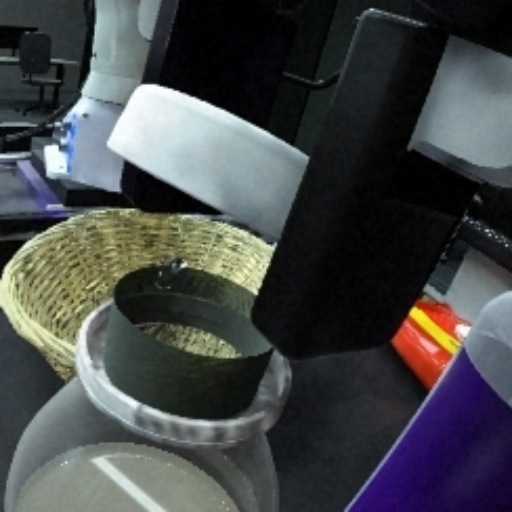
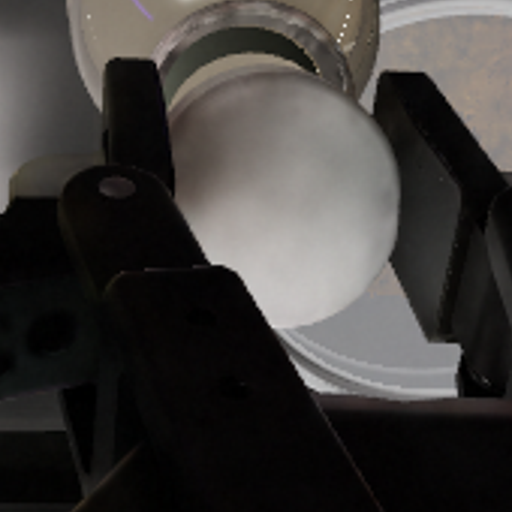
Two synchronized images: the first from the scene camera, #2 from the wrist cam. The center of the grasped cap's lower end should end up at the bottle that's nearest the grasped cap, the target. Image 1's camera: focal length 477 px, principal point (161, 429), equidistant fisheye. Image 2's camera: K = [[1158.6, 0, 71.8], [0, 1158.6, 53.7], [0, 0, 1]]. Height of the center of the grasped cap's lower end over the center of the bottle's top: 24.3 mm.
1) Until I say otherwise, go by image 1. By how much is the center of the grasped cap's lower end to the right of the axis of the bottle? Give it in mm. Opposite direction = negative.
-0.7
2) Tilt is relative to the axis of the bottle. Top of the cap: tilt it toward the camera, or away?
Toward
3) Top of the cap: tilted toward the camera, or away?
Away
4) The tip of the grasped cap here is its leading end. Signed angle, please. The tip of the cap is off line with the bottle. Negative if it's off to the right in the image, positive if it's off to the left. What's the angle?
12.3°
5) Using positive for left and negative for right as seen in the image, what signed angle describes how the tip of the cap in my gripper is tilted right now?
12.3°
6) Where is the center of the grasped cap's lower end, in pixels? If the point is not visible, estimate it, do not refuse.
(228, 201)
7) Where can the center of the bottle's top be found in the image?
(190, 346)
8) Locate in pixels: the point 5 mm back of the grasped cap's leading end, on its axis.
(246, 169)
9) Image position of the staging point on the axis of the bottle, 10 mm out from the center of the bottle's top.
(207, 292)
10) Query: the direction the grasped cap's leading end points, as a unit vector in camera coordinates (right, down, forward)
[-0.43, 0.73, 0.53]
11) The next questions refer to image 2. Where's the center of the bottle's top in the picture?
(249, 112)
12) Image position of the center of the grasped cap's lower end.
(265, 188)
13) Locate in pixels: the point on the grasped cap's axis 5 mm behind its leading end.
(270, 196)
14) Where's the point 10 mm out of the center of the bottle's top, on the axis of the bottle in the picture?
(256, 139)
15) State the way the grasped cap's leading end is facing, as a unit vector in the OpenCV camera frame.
[0.03, -0.10, 0.99]
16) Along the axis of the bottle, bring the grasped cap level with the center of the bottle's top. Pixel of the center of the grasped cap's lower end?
(248, 116)
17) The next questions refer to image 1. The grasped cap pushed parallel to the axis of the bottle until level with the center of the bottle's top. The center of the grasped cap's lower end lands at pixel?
(186, 346)
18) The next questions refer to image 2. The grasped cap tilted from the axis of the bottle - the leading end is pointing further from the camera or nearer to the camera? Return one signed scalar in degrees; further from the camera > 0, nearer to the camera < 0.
15.3
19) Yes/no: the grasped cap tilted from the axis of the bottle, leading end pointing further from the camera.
Yes
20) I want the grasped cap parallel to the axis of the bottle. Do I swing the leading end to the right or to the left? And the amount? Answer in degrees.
4.8 degrees right
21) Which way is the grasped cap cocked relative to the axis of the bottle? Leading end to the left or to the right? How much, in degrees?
4.8 degrees left
